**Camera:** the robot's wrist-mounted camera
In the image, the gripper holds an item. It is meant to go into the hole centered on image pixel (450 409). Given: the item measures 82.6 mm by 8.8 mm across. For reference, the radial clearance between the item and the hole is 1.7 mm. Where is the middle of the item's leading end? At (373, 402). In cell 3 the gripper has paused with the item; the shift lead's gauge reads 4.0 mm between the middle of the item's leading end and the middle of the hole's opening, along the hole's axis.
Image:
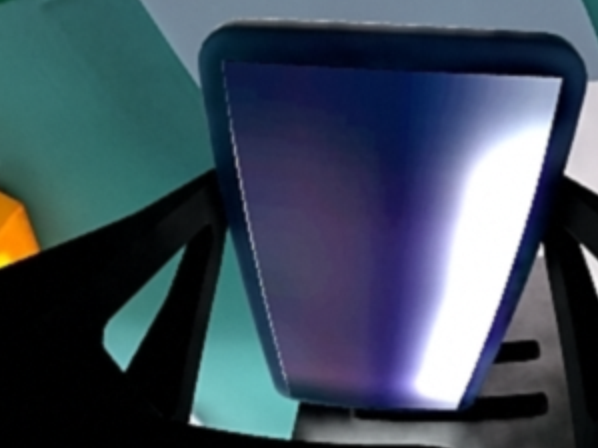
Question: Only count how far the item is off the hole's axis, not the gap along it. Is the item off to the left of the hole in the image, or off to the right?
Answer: It's off to the left.
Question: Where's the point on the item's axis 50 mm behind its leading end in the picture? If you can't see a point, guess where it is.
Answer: (376, 350)
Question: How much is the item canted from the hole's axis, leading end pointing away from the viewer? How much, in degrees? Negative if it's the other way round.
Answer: 1
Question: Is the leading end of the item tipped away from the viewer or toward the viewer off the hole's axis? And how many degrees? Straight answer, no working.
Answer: away, 1 degree
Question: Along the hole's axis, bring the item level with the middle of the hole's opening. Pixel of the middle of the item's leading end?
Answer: (374, 406)
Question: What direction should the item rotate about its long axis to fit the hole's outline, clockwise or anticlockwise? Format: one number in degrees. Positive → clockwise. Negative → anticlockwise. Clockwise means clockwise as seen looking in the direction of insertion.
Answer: 1
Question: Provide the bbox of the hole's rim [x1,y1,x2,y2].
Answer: [350, 393, 548, 422]
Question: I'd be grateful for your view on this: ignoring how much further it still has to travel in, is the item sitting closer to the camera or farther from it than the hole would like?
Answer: farther
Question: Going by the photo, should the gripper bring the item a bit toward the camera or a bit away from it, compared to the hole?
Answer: A bit toward the camera, 2.8 mm.
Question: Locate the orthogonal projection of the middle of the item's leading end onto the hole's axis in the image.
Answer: (450, 406)
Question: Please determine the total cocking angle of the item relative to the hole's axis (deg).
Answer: 5 degrees
